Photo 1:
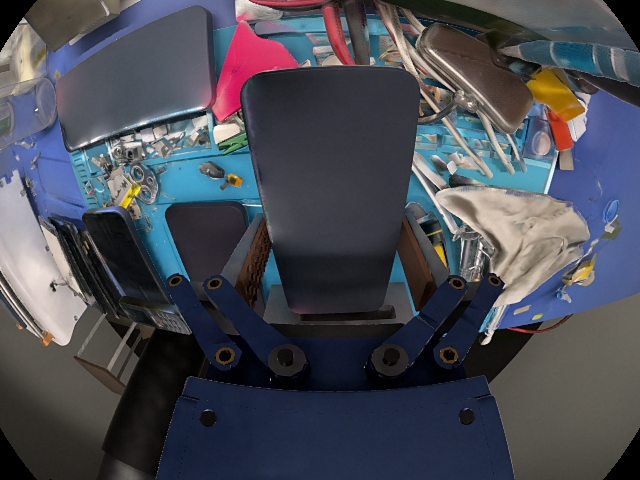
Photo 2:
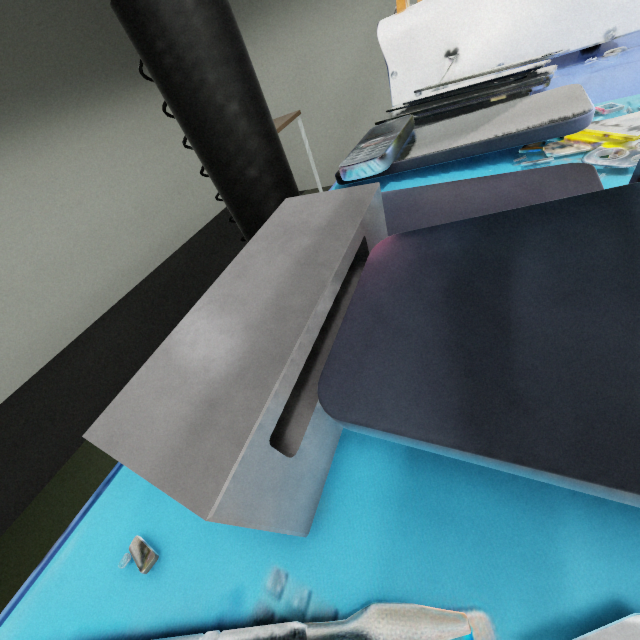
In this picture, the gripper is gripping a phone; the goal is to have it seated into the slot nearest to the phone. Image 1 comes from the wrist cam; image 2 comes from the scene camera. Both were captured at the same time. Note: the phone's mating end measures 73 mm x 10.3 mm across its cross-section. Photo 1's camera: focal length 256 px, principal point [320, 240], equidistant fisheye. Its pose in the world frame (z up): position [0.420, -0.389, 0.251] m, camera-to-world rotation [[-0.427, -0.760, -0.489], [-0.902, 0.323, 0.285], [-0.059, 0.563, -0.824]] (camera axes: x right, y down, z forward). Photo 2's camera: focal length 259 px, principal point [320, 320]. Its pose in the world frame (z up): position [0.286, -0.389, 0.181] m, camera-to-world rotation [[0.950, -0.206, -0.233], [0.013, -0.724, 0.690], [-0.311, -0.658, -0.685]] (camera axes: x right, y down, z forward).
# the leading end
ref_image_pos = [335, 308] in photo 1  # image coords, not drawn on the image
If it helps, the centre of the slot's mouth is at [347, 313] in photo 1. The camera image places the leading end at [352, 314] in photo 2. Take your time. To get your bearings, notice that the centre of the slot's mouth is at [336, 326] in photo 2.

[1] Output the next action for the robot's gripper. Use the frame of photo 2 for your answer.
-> Swing the phone's tail end 5.4° toward the bottom of the picture and 7.3° further from the camera, pivoting on its leading end. Shift the phone 4 mm toward the bottom of the picture and 9 mm nearer to the camera. Then push it straight in.
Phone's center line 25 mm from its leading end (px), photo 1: [335, 290]
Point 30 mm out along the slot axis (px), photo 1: [347, 286]
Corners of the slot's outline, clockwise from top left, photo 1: [299, 306], [393, 304], [396, 318], [297, 320]
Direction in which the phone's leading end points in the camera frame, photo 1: [0.06, 0.73, 0.68]
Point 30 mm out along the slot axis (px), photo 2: [440, 337]
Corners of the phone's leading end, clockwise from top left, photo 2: [371, 244], [379, 264], [327, 407], [311, 392]
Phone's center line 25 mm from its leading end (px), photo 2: [430, 311]
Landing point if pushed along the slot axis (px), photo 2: [347, 313]
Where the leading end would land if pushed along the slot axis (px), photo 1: [336, 309]
